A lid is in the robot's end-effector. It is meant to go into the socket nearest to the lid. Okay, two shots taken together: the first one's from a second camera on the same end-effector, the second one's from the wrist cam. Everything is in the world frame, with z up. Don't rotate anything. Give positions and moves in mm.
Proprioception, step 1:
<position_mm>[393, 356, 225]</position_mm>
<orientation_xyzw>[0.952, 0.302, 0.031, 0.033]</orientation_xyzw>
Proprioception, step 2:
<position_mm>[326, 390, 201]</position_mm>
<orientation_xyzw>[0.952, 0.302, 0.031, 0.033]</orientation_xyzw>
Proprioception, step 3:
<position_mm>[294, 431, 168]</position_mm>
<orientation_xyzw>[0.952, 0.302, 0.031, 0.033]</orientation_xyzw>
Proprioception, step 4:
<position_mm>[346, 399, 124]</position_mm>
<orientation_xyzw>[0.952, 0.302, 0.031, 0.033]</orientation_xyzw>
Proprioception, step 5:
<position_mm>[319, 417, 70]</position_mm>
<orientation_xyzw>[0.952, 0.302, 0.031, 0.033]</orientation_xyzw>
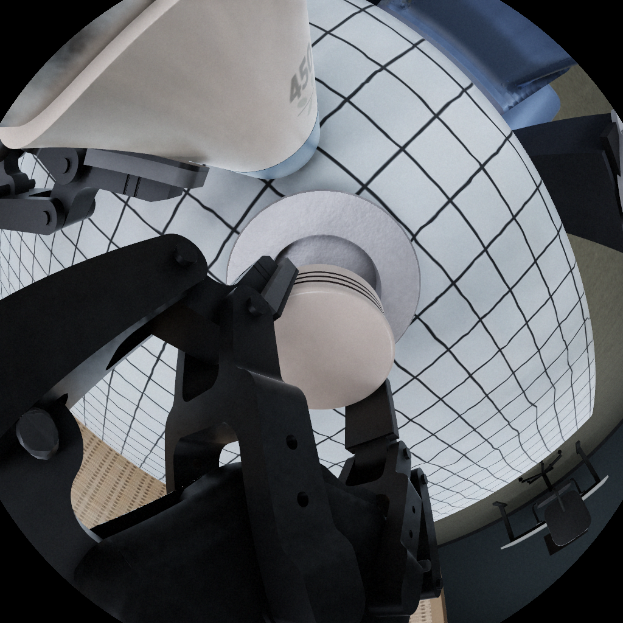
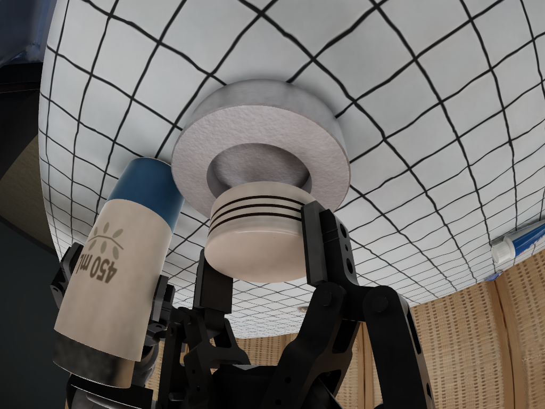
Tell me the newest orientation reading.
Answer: [0.952, 0.302, 0.031, 0.033]

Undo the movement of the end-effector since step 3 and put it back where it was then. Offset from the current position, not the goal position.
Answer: [-25, 14, 98]
